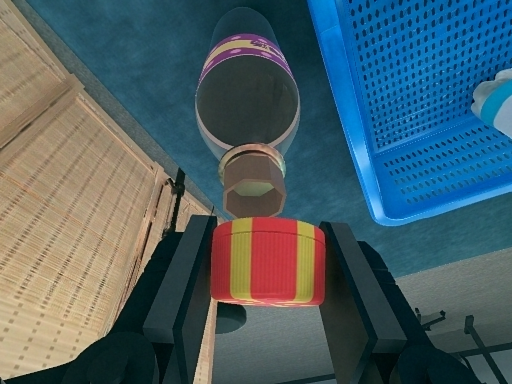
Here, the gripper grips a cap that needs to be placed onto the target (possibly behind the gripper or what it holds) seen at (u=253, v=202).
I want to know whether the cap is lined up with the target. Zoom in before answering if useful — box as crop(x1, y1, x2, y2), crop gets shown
crop(40, 70, 350, 380)
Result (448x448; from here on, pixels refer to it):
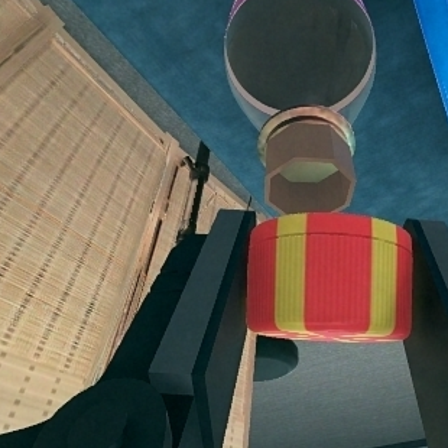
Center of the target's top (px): (309, 191)
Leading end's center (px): (329, 240)
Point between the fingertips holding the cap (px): (327, 269)
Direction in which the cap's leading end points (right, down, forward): [0.04, -0.90, 0.44]
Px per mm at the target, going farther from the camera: 2.5
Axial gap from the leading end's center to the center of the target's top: 26.2 mm
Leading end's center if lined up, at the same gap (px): (314, 275)
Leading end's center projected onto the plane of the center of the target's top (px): (320, 155)
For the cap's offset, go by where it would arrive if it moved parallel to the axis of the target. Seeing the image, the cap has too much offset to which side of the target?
The right
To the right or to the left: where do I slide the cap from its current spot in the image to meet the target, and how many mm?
To the left, 3.8 mm
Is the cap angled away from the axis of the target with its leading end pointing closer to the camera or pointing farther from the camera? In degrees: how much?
20° closer
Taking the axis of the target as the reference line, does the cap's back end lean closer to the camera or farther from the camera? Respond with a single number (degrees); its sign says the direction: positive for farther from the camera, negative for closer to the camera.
20
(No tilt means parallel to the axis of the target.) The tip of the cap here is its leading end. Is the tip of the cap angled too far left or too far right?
Too far right
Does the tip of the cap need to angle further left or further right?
Further left
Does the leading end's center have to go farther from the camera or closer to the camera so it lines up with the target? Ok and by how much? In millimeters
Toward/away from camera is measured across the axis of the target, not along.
12.7 mm farther
